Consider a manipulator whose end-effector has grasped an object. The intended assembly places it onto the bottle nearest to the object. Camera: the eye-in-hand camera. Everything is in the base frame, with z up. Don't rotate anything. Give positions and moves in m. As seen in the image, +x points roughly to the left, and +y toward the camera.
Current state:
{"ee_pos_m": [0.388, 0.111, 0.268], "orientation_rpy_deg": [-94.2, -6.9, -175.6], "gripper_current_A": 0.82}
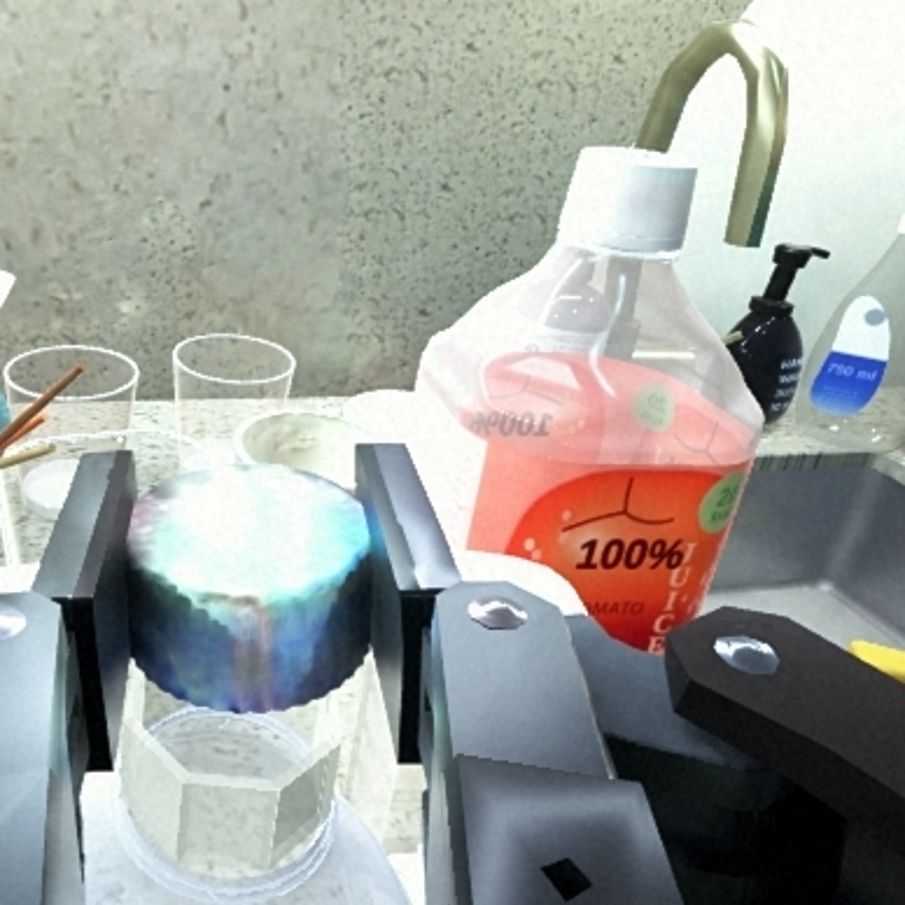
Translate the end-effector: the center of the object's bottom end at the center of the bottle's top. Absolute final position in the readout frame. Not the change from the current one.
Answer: [0.389, 0.121, 0.265]
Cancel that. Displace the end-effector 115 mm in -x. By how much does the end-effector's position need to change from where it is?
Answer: [-0.115, 0.000, 0.000]
